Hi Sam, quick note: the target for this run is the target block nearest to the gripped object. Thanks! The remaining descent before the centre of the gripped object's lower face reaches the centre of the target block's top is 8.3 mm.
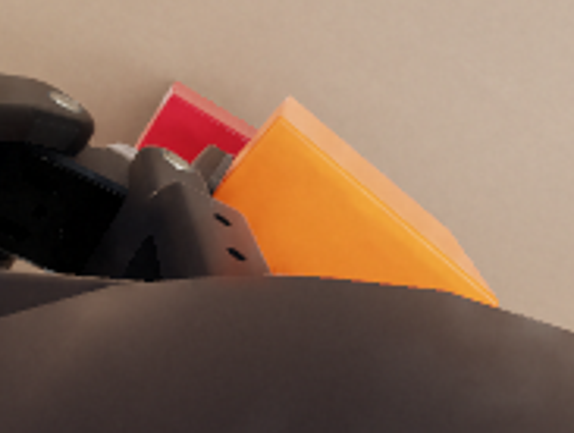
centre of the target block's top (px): [204, 229]
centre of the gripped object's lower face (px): [301, 243]
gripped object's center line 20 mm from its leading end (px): [300, 268]
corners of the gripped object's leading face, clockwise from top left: [289, 94], [451, 232], [314, 392], [154, 253]
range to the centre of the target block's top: 19.5 cm
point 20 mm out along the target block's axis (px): [206, 252]
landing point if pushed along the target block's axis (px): [297, 233]
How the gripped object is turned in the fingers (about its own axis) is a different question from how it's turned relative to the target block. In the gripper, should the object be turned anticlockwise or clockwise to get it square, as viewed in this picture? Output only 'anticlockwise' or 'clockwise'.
anticlockwise
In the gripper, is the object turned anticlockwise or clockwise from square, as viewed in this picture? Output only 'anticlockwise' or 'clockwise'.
clockwise
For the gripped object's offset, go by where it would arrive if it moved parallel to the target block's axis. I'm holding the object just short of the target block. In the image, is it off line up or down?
down
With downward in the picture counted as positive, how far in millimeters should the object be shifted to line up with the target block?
-1.7 mm
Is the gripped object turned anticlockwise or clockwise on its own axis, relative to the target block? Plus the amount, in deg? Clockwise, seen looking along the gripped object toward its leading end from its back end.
clockwise, 8°
